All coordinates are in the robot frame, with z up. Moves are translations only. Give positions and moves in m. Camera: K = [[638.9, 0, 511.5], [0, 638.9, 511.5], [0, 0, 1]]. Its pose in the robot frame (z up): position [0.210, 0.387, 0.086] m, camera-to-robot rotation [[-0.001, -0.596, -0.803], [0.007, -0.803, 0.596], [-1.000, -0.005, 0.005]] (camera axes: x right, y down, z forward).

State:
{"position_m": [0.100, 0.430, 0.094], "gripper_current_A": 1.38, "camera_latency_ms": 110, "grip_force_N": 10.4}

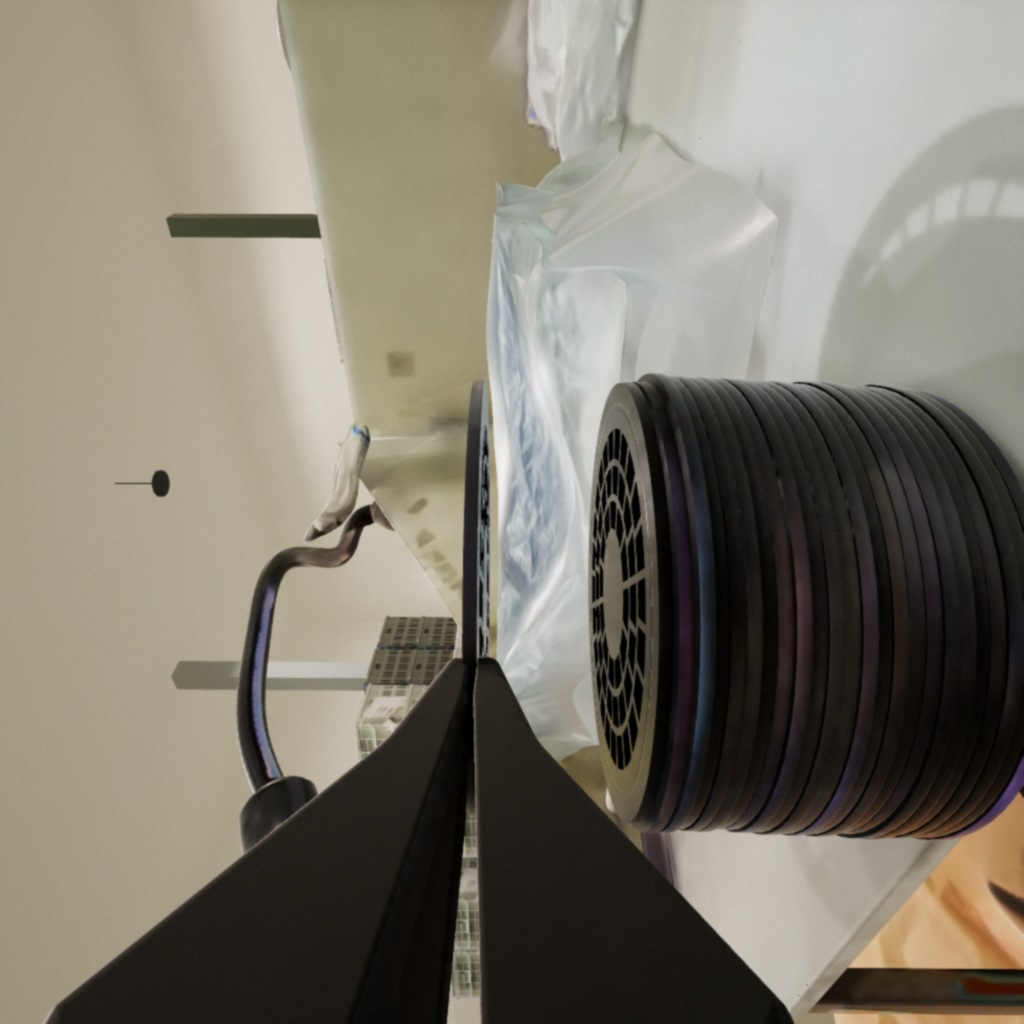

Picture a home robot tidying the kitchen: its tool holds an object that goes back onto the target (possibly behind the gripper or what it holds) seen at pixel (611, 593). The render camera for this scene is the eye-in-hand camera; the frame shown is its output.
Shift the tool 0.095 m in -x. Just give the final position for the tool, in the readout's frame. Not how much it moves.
[0.005, 0.430, 0.094]
